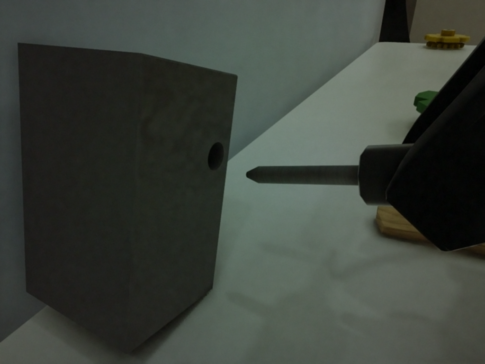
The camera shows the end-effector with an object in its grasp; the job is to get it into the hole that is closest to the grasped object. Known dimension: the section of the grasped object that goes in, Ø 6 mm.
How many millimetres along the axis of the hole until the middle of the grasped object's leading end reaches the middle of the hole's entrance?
12.2 mm

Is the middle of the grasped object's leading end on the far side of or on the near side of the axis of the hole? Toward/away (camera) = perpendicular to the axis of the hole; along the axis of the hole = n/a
far side

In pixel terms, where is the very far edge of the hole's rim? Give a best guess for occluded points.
(223, 158)

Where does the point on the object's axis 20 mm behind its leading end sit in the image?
(299, 175)

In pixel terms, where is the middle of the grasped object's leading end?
(246, 174)

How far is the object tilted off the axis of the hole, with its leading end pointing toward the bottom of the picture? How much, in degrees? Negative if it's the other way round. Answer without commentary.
+12

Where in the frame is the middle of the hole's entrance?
(216, 156)

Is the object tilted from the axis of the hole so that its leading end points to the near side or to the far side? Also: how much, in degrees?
7° to the far side

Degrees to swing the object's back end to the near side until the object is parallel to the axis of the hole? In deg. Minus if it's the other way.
-7

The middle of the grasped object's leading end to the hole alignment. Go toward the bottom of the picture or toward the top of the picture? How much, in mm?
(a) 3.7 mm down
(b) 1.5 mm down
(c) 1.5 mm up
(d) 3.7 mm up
d

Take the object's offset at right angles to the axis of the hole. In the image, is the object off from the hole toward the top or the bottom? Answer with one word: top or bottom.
bottom

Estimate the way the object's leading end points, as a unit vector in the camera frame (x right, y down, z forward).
[-0.84, -0.02, 0.54]

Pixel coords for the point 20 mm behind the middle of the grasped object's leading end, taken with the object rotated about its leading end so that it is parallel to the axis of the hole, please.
(300, 188)

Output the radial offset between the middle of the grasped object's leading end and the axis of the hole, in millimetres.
4.9
